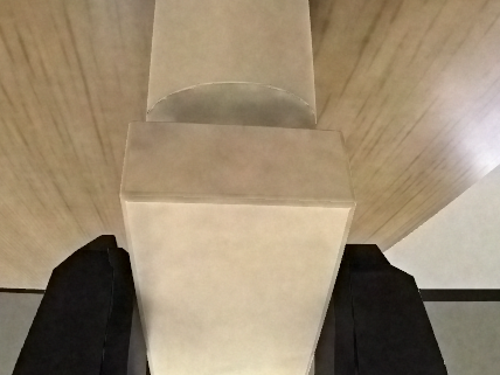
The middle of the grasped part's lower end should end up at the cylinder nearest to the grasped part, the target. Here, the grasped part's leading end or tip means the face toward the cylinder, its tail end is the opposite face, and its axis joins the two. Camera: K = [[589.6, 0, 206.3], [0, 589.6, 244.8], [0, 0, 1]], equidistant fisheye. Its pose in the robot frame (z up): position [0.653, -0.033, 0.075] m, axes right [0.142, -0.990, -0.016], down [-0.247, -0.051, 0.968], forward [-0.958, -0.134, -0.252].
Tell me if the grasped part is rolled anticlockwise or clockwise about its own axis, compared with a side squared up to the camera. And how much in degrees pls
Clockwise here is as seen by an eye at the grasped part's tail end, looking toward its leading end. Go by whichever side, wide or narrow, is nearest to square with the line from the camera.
Clockwise, 1°
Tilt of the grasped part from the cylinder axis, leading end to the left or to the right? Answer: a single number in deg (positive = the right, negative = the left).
0
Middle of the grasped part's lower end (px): (232, 255)
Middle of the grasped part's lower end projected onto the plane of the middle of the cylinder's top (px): (232, 150)
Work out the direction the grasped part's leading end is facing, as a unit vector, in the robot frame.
[-0.39, -0.08, -0.92]
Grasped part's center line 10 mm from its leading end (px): (232, 302)
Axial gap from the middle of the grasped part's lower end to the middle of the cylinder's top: 20.1 mm
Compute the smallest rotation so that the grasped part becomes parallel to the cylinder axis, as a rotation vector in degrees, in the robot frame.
[5, -23, 0]
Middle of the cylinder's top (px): (231, 126)
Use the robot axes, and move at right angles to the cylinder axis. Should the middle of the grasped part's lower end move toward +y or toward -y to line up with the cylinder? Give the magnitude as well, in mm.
+y, 2.2 mm
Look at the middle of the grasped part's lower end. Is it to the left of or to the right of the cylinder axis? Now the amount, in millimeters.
Right, 0.3 mm
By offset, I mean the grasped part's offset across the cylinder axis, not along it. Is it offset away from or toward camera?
Away
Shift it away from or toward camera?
Toward
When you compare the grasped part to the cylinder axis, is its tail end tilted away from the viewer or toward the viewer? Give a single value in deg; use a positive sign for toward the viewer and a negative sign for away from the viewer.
23
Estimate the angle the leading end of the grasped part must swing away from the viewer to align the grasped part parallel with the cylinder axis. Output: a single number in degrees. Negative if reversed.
-23
